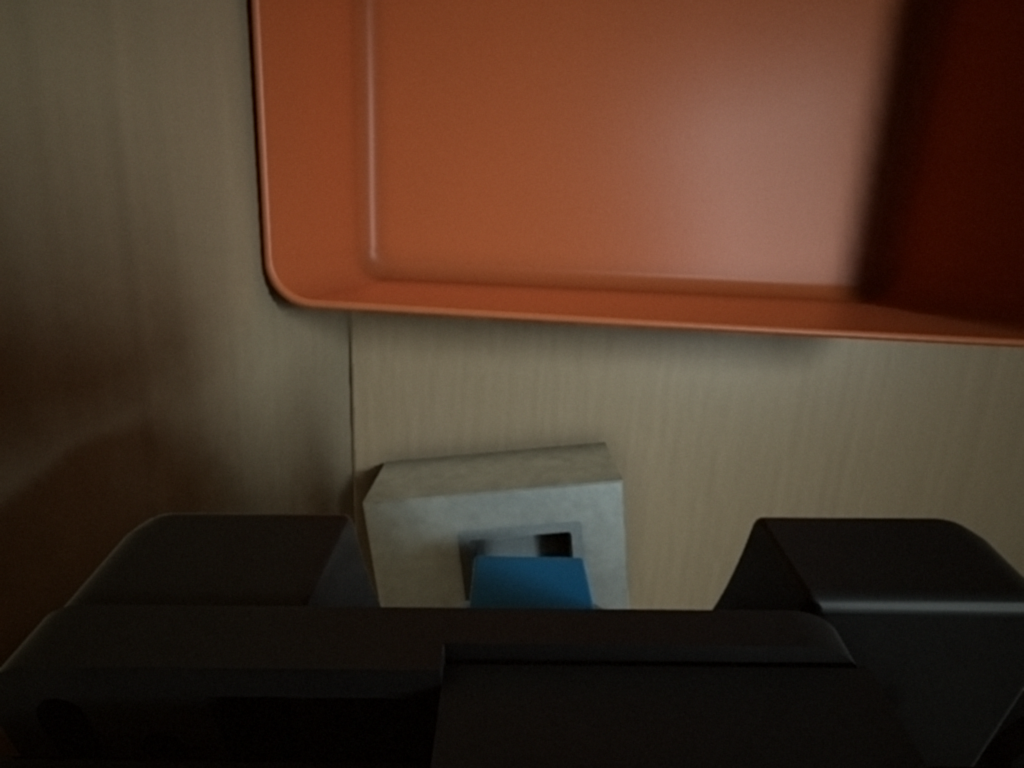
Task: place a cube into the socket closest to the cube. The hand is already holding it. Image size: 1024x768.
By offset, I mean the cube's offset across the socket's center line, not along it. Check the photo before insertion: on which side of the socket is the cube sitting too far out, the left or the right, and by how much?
The right, 0.8 mm
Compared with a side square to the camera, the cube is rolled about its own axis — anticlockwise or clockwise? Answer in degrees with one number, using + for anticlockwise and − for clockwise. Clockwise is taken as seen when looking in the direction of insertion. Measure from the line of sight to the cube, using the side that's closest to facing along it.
-3.7
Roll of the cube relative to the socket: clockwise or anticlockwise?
Clockwise
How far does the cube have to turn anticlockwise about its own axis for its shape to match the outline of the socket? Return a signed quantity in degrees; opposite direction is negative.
6.6
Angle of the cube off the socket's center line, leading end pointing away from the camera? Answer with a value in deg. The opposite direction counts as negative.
-0.7
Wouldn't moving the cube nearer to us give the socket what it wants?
No
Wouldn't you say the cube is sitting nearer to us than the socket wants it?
Yes
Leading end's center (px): (527, 602)
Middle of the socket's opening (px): (524, 580)
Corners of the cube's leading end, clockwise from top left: (474, 554), (583, 556), (578, 648), (474, 646)
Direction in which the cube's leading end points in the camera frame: [0.00, -0.25, 0.97]
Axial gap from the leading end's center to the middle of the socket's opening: 24.4 mm
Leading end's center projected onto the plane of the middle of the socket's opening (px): (525, 555)
